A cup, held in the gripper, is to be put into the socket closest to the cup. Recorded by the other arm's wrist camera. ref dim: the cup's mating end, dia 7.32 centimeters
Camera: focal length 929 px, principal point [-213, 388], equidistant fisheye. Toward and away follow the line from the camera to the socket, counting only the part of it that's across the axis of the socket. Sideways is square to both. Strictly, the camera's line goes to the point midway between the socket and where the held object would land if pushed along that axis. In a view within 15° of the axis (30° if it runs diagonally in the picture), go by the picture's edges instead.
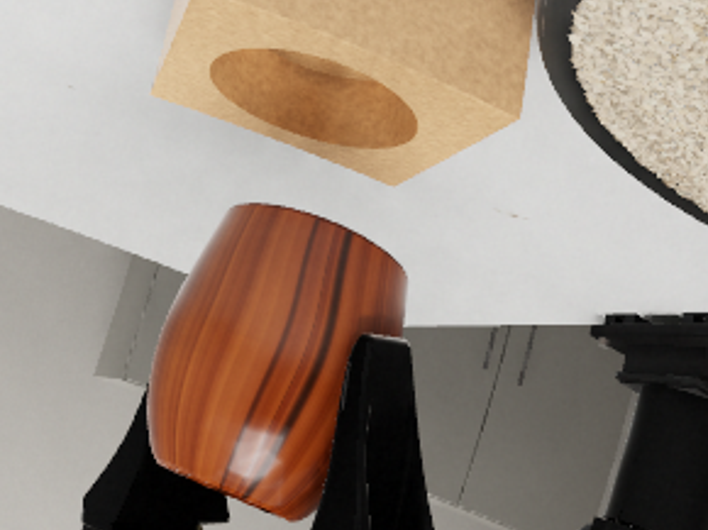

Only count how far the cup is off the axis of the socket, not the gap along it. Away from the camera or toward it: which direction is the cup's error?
Toward the camera.
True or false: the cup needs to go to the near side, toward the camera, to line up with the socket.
False
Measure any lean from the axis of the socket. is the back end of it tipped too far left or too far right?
left
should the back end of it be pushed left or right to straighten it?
right
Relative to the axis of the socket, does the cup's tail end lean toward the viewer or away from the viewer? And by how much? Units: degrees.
4 deg toward
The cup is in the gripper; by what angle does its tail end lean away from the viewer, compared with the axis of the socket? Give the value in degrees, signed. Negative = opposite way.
-4
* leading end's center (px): [317, 248]
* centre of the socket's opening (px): [313, 101]
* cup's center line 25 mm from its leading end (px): [292, 321]
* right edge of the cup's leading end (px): [408, 285]
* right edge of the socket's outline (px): [416, 133]
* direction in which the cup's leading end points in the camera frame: [0.39, -0.92, -0.06]
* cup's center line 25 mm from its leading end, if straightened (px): [295, 323]
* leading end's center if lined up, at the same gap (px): [277, 242]
